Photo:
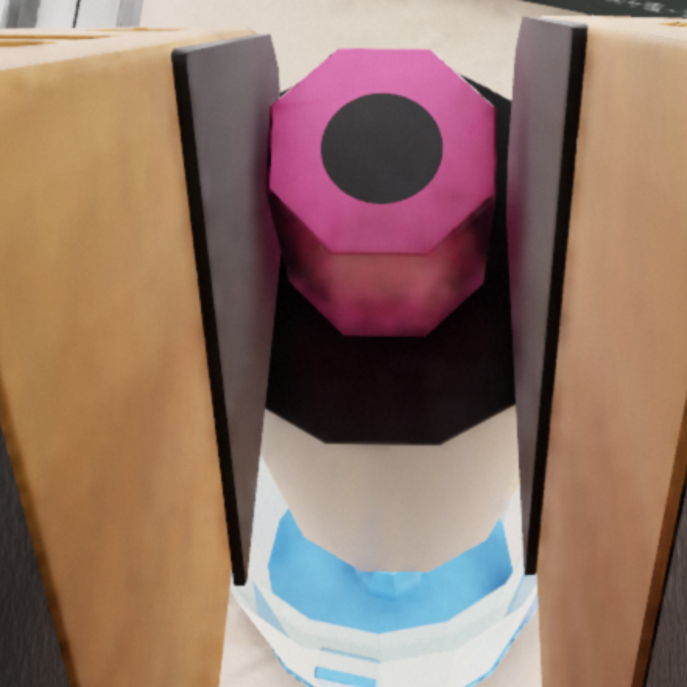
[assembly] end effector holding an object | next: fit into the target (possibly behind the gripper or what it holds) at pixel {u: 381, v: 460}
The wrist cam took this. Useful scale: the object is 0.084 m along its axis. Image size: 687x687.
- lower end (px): (396, 450)
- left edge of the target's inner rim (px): (209, 471)
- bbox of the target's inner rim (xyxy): [210, 304, 550, 632]
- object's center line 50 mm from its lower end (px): (390, 322)
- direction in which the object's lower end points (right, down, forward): [0.02, 0.27, 0.96]
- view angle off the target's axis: 16.5 degrees
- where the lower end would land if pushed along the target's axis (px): (397, 457)
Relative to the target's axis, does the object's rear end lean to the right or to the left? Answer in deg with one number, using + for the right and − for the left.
-0.2
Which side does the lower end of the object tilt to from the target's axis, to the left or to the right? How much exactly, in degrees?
right, 0.2 degrees
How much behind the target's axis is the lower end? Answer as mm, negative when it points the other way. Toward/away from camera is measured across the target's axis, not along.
0
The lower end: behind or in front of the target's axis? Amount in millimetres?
0 mm
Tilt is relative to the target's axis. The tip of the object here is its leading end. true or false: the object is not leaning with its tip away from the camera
false
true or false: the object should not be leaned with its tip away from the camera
true
